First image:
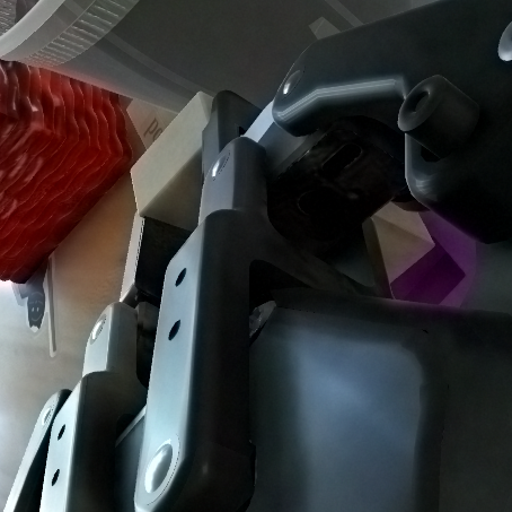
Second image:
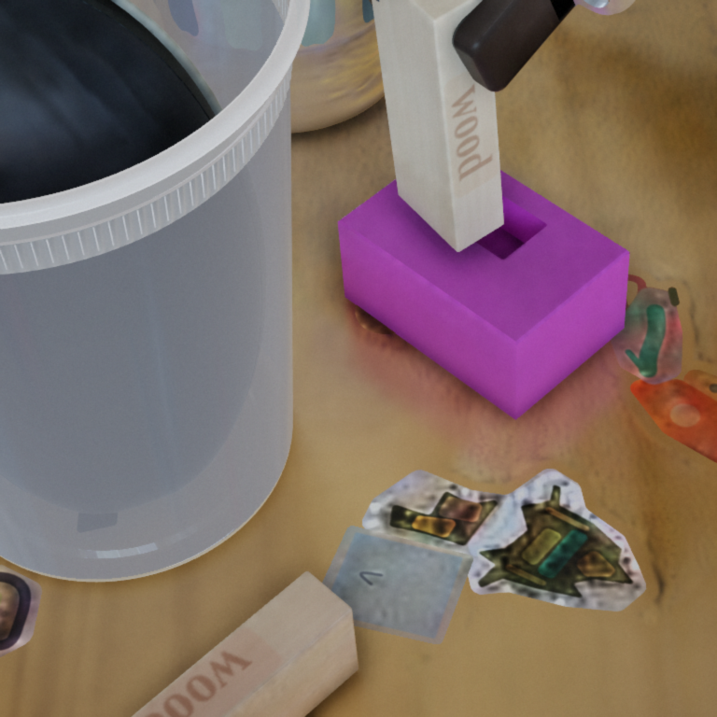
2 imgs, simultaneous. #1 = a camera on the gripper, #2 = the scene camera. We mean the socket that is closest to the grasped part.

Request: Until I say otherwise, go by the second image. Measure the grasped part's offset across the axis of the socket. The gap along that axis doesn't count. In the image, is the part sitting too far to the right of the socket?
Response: No
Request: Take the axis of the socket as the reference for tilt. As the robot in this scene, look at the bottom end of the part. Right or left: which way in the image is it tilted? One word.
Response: right
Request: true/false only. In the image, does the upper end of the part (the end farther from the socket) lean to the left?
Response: true
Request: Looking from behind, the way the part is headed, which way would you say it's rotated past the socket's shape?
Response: Clockwise.
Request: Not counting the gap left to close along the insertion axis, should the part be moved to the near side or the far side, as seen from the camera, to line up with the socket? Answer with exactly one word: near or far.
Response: far
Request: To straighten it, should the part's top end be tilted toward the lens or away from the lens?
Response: Away from the lens, 3 degrees.
